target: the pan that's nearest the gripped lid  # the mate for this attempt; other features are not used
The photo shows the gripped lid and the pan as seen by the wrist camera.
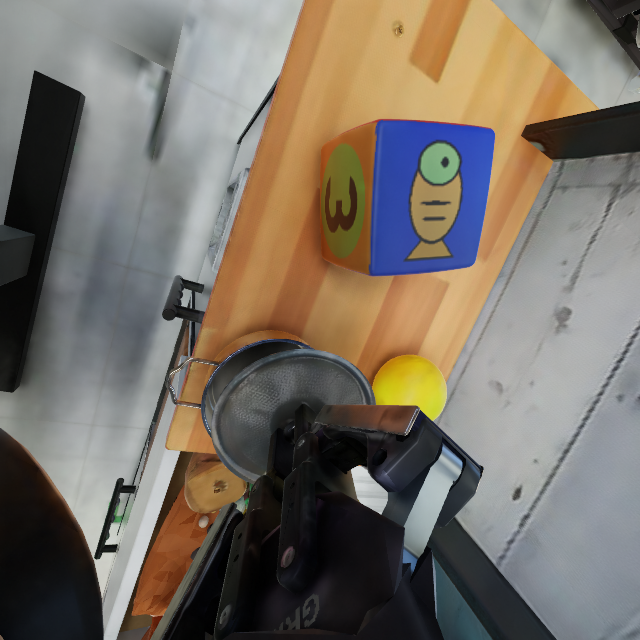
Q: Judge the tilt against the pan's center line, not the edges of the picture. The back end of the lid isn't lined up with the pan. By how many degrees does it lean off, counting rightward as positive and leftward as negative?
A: -8°

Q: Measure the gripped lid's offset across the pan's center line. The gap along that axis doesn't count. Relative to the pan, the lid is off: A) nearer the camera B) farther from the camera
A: A

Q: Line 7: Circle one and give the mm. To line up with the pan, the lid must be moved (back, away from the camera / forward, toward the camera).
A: Back, away from the camera, 10.5 mm

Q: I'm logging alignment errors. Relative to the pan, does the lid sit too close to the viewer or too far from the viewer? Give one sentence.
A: It sits too close to the viewer.

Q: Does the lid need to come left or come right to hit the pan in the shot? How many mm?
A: Left, 9.3 mm

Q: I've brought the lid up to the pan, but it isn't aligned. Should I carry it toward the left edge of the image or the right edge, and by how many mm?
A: The left edge, 9.3 mm

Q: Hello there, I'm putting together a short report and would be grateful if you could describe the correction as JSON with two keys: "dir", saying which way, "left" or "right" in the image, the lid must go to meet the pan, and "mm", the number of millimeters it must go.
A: {"dir": "left", "mm": 9.3}
